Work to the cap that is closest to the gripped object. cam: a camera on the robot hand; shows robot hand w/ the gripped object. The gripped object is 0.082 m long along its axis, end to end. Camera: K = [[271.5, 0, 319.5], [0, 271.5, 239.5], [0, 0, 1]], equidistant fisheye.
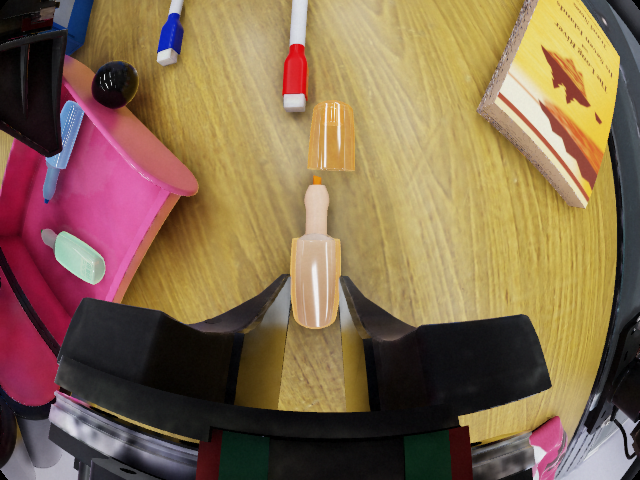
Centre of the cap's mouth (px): [330, 169]
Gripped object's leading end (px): [317, 175]
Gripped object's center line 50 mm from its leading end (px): [315, 269]
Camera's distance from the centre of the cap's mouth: 14.5 cm
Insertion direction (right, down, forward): [0.04, -0.98, -0.18]
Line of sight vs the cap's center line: 86°
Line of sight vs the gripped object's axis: 82°
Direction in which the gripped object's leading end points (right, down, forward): [0.02, -1.00, -0.09]
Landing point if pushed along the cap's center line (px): [317, 168]
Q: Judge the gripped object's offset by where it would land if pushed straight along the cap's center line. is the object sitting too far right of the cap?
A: no
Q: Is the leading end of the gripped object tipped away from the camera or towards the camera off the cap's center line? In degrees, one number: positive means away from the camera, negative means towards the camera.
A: 5
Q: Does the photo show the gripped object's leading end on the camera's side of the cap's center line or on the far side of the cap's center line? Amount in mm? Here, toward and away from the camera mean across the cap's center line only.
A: Can't tell exactly from this view: probably between 19.0 mm to the camera's side and 9.0 mm to the far side. I'd look again from closer, or from another side.
